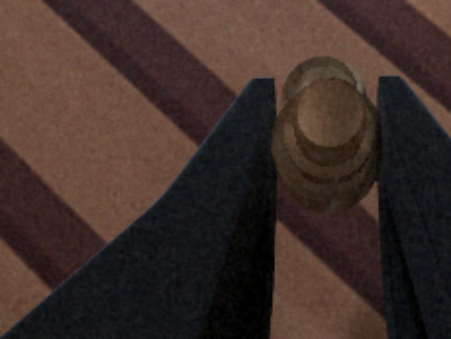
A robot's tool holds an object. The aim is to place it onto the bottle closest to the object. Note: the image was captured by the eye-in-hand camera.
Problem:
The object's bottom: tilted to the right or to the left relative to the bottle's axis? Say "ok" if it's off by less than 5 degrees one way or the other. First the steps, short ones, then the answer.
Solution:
Bottom at (328, 157)
20 mm back along its center line: (329, 129)
If it were straight, that would be at (324, 149)
The difference has a component of 4.2 px to the right
At about 8.84 px/mm, that's 4.2 / 8.84 = 0.5 mm
Its back end leans asin(0.5 / 20) = 1° that way, so its bottom points to the left
So: ok
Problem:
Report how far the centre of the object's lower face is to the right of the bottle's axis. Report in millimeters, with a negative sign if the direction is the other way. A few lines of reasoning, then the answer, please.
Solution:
Bottom at (328, 157), bottle at (322, 91)
Gap along the axis ≈ 9.8 mm
Pushed straight on, it lands at (330, 160)
Its miss has a component of 8.5 px to the right
Scale that way ≈ 6.77 px/mm
Offset = 8.5 / 6.77 = 1.3 mm
So: 1.3
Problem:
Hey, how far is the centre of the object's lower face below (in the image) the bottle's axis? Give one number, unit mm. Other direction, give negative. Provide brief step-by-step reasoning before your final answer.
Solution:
Bottom at (328, 157), bottle at (322, 91)
Gap along the axis ≈ 9.8 mm
Pushed straight on, it lands at (330, 160)
Its miss has a component of 69.5 px toward the bottom of the picture
Scale that way ≈ 7.08 px/mm
Offset = 69.5 / 7.08 = 9.8 mm
So: 9.8
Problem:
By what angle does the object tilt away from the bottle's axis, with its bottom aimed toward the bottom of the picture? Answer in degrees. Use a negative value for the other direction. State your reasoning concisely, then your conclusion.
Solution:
Bottom at (328, 157)
20 mm back along its center line: (329, 129)
If it were straight, that would be at (324, 149)
The difference has a component of 19.7 px toward the top of the picture
At about 9.29 px/mm, that's 19.7 / 9.29 = 2.1 mm
Its back end leans asin(2.1 / 20) = 6° that way, so its bottom points toward the bottom of the picture
So: 6
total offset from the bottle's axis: 9.9 mm
